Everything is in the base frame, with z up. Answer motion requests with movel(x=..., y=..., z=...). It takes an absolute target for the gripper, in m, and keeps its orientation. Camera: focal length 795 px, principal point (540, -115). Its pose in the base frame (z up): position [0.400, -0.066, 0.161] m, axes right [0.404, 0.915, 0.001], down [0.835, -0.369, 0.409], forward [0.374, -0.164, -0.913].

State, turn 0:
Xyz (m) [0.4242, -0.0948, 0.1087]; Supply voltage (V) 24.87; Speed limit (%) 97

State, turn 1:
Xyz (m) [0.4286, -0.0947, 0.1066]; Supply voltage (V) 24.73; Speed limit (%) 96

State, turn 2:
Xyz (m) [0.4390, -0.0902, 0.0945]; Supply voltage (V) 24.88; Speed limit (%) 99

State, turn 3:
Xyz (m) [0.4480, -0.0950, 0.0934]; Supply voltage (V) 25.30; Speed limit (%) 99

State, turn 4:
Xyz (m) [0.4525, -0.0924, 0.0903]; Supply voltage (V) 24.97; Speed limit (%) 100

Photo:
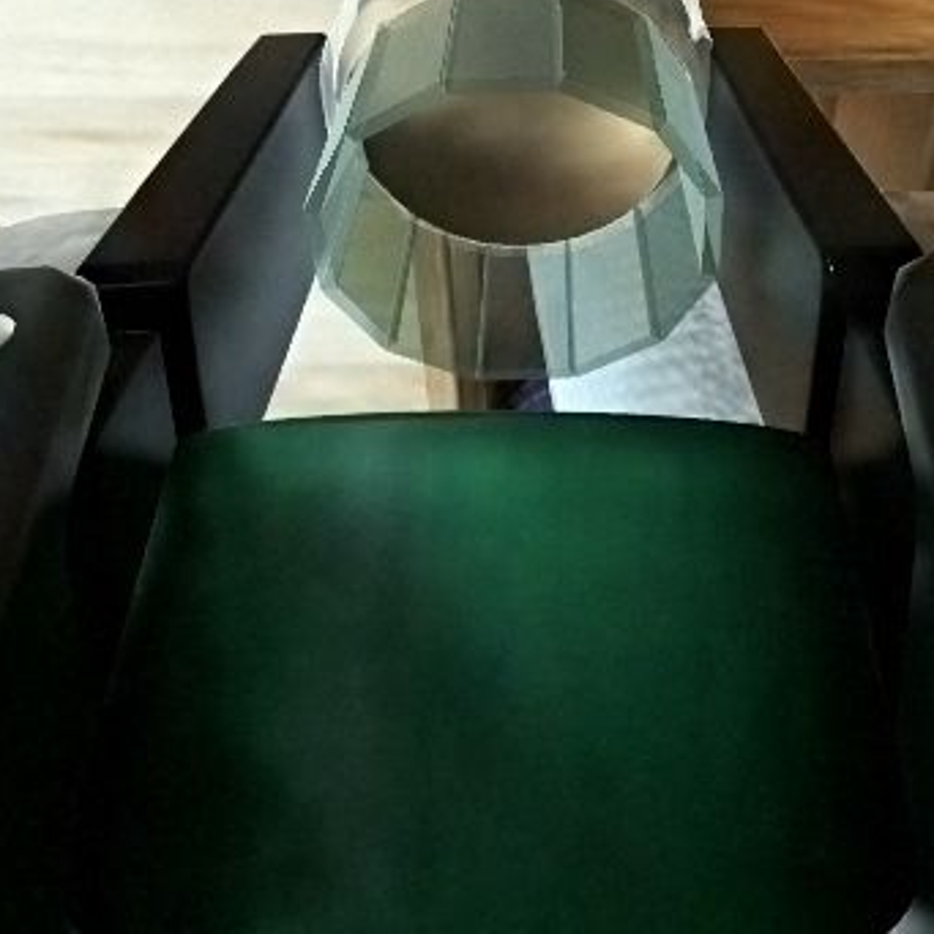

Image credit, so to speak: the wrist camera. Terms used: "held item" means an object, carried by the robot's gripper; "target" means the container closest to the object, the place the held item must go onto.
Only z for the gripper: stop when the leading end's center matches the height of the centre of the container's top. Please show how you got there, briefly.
Now at [0.4525, -0.0924, 0.0903]
Move by [0.0000, 0.0000, -0.0161]
x: 0.4525 + 0.0000 = 0.4525
y: -0.0924 + 0.0000 = -0.0924
z: 0.0903 - 0.0161 = 0.0742
Answer: movel(x=0.4525, y=-0.0924, z=0.0742)

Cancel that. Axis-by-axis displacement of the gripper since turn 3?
[0.0045, 0.0026, -0.0031]
